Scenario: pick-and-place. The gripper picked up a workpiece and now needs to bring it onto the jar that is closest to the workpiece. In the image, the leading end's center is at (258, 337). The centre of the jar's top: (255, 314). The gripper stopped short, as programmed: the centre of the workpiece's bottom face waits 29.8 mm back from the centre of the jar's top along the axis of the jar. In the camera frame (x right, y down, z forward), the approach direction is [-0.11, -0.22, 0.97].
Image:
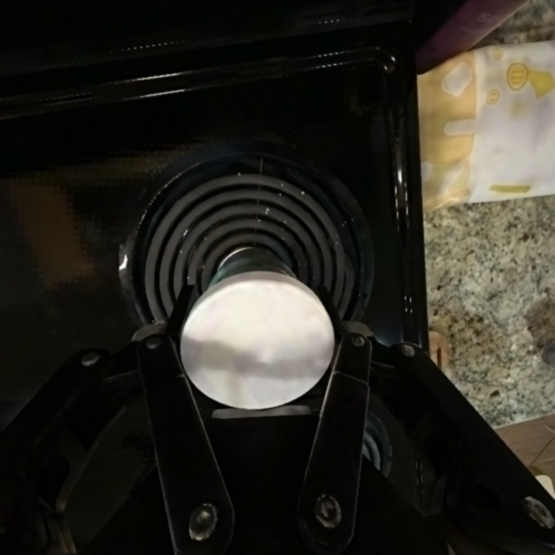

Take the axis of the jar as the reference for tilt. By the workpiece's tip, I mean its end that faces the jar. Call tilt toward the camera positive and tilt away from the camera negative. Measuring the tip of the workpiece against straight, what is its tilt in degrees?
+8°
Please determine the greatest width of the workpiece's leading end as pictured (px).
143 px
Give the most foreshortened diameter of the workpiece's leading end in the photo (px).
121 px
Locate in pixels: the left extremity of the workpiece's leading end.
(185, 342)
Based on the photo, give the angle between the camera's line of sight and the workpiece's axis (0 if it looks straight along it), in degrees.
34°
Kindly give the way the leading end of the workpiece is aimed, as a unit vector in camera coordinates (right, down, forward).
[-0.08, -0.35, 0.93]
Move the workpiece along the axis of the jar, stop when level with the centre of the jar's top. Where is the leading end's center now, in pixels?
(256, 314)
